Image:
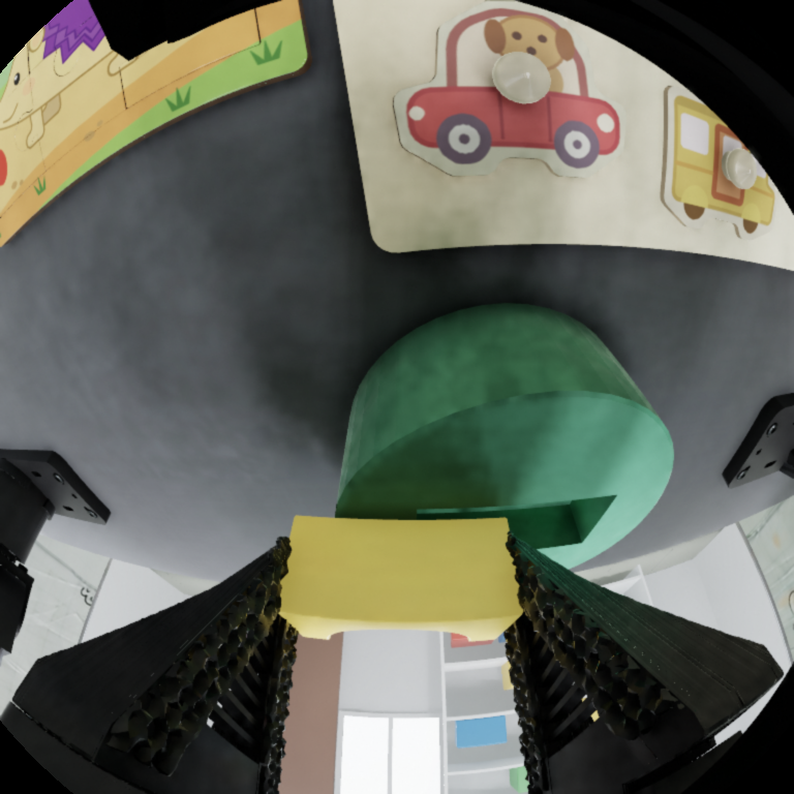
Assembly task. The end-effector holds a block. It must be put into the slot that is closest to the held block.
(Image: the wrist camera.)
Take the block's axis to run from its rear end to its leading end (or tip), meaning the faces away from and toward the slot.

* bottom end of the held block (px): [400, 542]
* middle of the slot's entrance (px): [514, 531]
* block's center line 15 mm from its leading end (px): [399, 588]
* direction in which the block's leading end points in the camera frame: [0.02, -0.63, 0.78]
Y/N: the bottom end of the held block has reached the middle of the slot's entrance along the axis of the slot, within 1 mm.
yes
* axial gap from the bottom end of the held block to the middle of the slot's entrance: 0.5 mm
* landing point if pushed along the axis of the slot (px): [400, 540]
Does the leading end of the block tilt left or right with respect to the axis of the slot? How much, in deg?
0°
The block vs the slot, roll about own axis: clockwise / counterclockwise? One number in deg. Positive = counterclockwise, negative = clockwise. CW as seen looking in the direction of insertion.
-1
